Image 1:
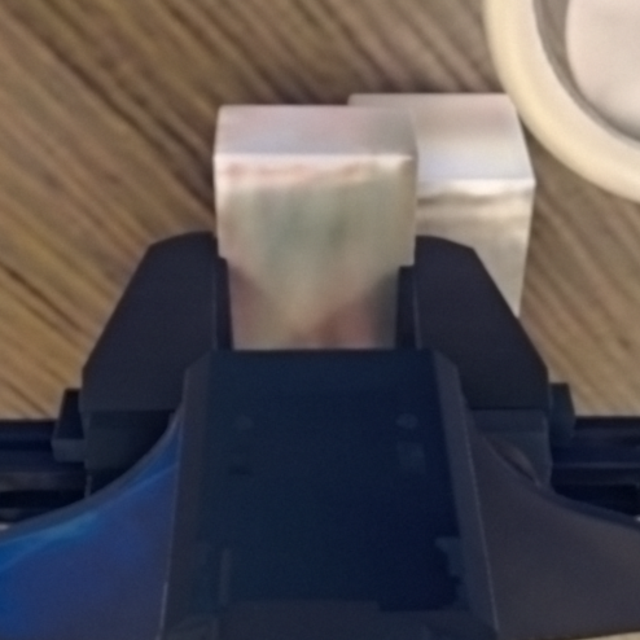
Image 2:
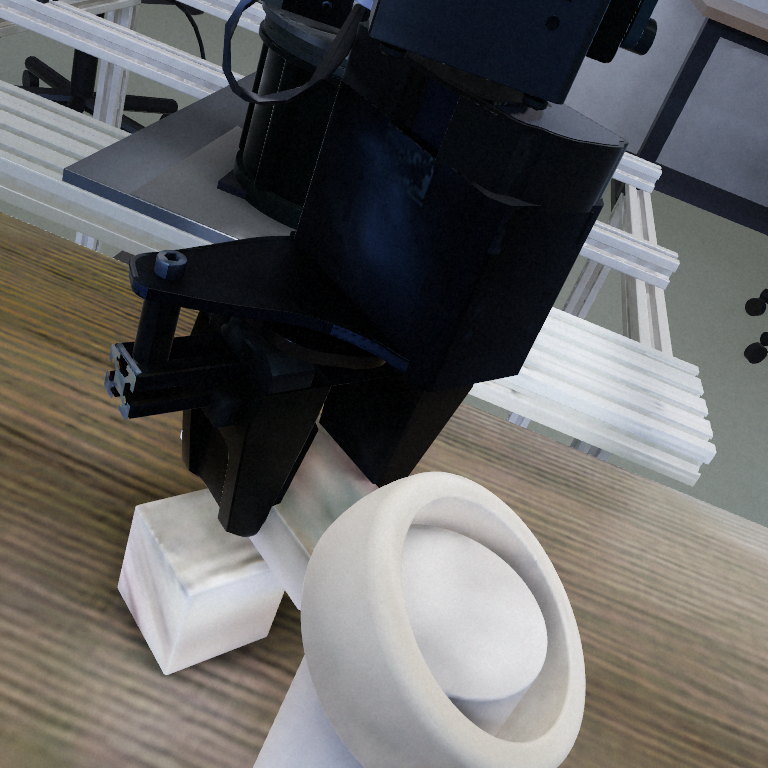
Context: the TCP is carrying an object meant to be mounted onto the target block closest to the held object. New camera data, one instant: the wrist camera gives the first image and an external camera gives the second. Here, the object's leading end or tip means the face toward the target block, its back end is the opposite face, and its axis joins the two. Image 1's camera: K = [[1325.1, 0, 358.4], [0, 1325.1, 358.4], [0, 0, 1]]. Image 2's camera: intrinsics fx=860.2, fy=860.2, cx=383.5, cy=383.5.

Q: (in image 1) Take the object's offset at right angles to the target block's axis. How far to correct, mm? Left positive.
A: -20.1 mm

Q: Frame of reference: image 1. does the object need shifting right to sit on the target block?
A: yes

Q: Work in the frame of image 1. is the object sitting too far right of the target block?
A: no
